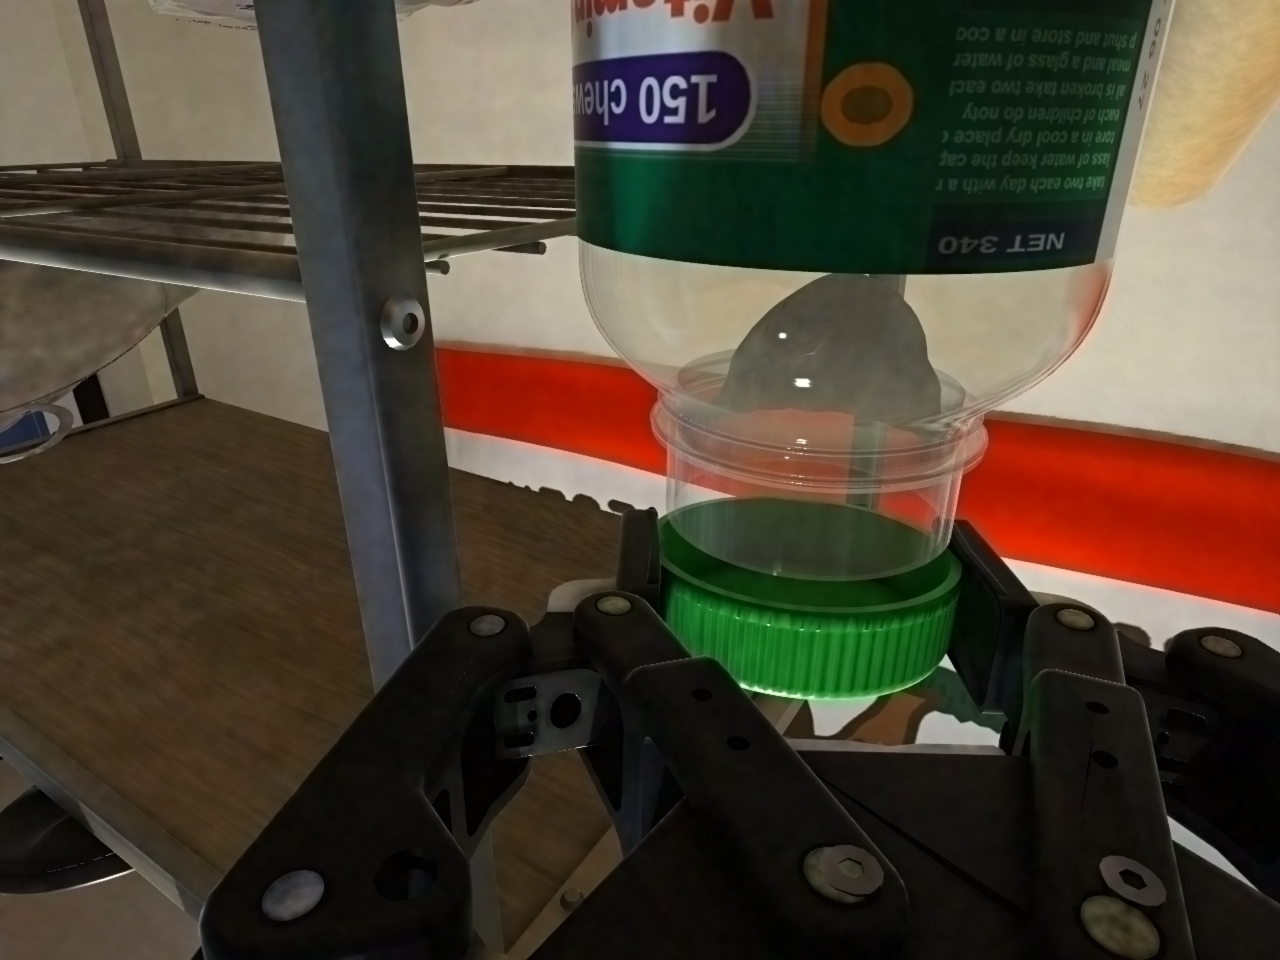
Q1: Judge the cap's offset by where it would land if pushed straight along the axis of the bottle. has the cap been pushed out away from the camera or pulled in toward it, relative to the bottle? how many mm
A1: pushed out away from the camera, 6.2 mm
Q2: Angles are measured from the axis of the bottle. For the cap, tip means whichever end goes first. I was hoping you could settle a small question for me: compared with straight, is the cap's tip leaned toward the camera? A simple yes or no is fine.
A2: No
